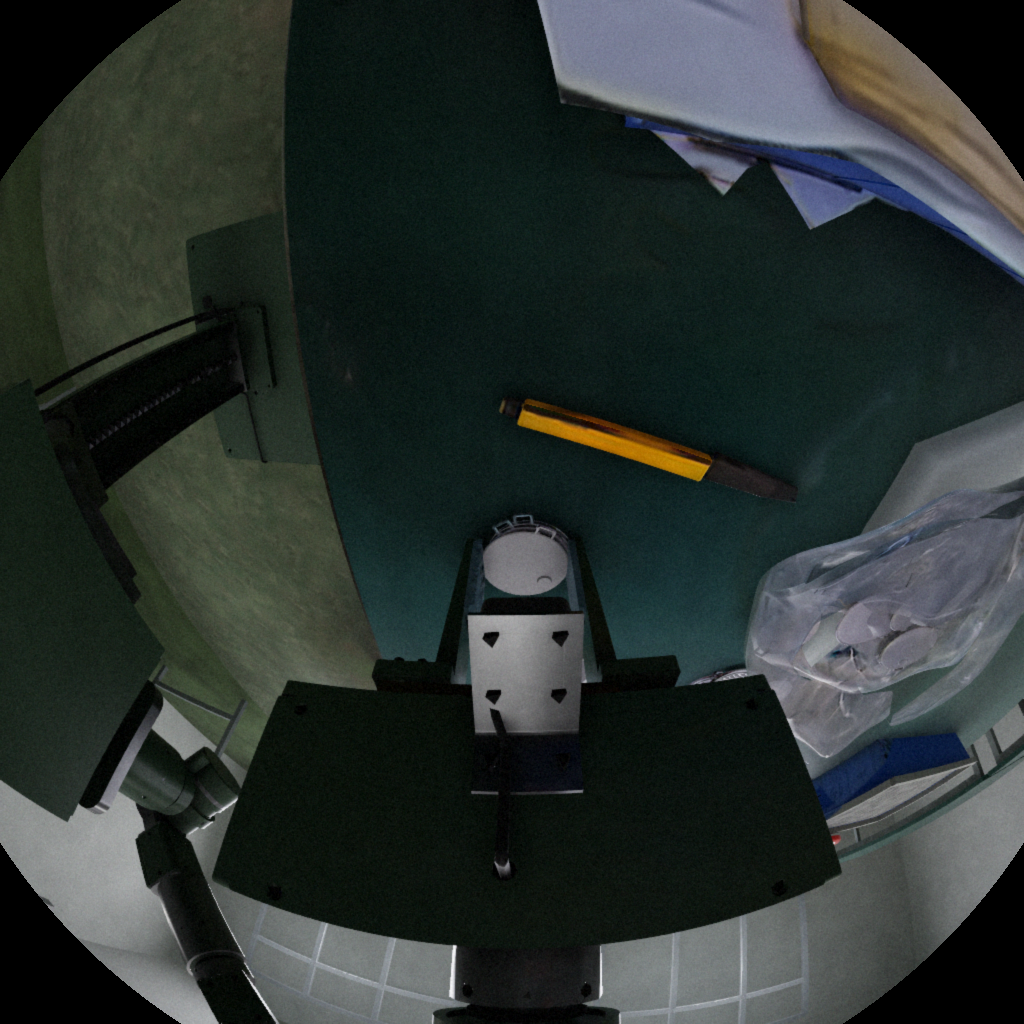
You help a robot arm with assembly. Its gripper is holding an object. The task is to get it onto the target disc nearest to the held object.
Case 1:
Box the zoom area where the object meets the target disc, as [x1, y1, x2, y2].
[410, 420, 600, 610]
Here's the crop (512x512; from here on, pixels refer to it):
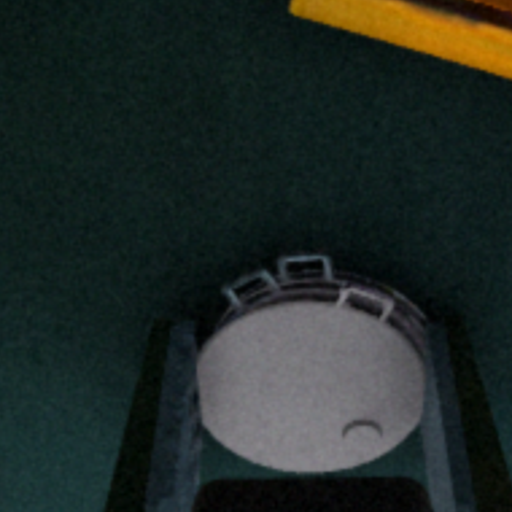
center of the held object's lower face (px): [314, 379]
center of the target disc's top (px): [315, 368]
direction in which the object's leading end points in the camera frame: [0.04, -0.59, 0.80]
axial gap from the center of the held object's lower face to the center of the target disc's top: 2.8 mm
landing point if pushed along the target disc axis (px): [316, 368]
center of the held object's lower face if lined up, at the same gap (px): [314, 379]
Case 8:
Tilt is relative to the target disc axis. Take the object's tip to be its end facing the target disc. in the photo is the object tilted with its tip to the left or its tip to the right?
left
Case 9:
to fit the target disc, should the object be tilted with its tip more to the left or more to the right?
right
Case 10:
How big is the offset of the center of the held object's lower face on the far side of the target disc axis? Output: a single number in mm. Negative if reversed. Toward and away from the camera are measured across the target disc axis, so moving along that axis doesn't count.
0.0
